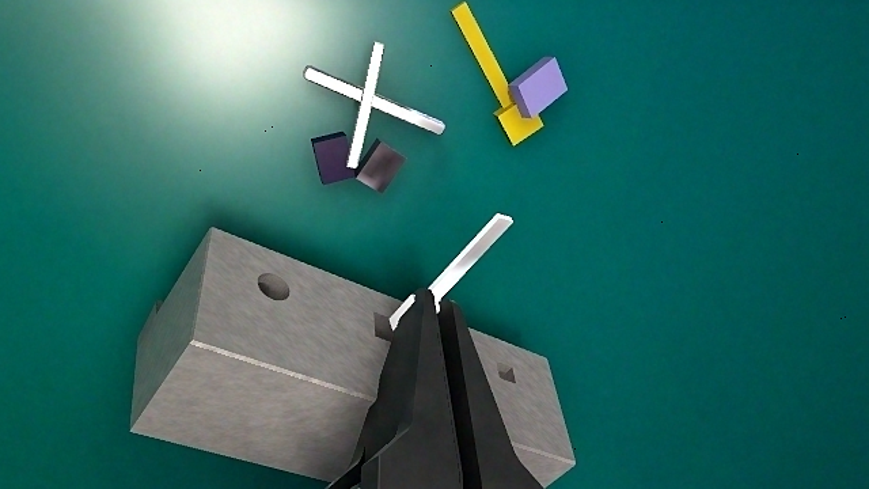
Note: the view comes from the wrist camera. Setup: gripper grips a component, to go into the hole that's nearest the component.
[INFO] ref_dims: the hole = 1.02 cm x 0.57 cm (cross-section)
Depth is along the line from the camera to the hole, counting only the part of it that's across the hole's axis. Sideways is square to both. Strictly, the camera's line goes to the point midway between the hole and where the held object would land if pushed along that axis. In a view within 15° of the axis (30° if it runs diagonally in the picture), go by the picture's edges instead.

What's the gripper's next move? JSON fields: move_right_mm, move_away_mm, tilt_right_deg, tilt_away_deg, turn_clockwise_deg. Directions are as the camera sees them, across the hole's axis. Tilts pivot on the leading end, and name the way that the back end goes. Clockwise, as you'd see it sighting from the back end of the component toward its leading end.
{"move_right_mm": -0.3, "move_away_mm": -0.3, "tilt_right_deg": -1, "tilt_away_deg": 0, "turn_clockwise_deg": 14}
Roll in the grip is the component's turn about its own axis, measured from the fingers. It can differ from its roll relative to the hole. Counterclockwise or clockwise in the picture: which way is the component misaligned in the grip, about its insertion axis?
counterclockwise
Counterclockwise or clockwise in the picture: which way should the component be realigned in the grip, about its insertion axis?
clockwise
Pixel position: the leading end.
[407, 327]
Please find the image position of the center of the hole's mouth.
[399, 333]
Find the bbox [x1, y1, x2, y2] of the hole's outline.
[373, 311, 424, 354]
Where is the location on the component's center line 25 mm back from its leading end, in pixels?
[495, 233]
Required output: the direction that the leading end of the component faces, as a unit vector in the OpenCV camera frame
[-0.57, 0.64, 0.51]
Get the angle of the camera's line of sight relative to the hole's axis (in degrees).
53 deg
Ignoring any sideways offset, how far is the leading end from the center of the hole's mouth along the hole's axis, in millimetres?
1.8 mm
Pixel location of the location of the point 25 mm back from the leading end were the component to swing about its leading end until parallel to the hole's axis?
[494, 232]
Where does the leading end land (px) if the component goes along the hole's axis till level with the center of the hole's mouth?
[401, 333]
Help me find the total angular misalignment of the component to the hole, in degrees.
1 deg
